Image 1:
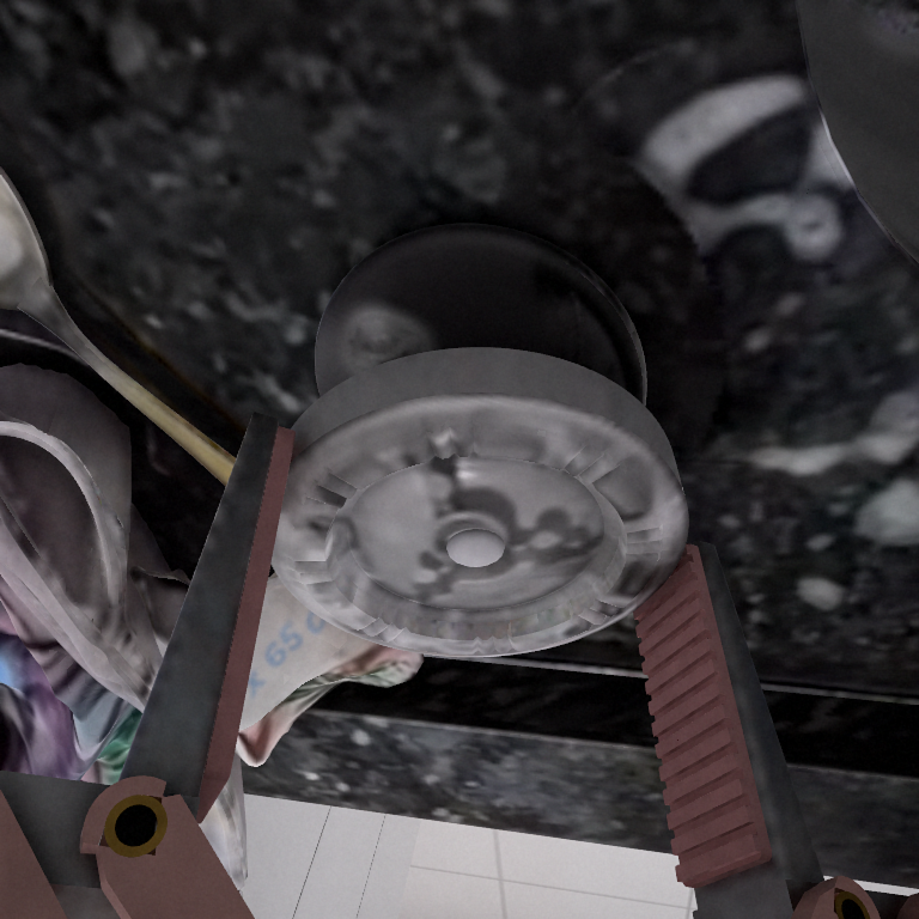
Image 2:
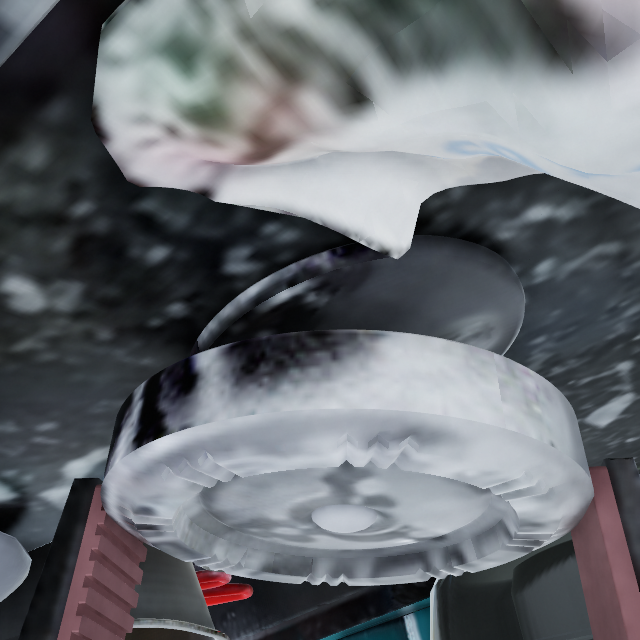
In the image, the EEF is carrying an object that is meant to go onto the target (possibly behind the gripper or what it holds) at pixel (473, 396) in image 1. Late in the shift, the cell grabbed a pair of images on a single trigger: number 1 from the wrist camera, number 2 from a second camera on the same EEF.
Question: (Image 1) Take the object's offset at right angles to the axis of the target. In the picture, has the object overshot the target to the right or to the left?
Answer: It has overshot to the right.
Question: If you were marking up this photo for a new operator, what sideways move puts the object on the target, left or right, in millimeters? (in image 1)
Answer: Left, 6 mm
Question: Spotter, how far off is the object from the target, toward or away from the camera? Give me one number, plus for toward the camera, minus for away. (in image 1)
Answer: -11 mm
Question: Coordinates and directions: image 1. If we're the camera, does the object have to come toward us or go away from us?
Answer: toward us
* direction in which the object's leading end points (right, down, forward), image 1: [-0.01, -0.72, 0.69]
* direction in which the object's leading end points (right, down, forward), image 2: [0.01, -0.81, 0.58]
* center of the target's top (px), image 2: [363, 369]
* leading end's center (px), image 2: [343, 454]
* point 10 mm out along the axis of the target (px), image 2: [377, 412]
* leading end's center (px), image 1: [474, 503]
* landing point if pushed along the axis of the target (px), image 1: [490, 445]
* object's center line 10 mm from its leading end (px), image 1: [475, 543]
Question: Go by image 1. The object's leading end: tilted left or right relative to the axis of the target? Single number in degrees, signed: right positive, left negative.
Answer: -13
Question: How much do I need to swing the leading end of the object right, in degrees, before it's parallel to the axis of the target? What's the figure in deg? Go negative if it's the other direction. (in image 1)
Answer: 13
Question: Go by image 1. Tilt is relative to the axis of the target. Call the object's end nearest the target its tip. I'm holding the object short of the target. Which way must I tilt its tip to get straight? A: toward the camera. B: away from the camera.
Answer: B
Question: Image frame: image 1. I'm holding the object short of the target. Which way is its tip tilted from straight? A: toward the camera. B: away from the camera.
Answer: A
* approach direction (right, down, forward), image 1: [0.19, -0.59, 0.79]
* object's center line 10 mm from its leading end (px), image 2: [344, 510]
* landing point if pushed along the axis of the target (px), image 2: [317, 359]
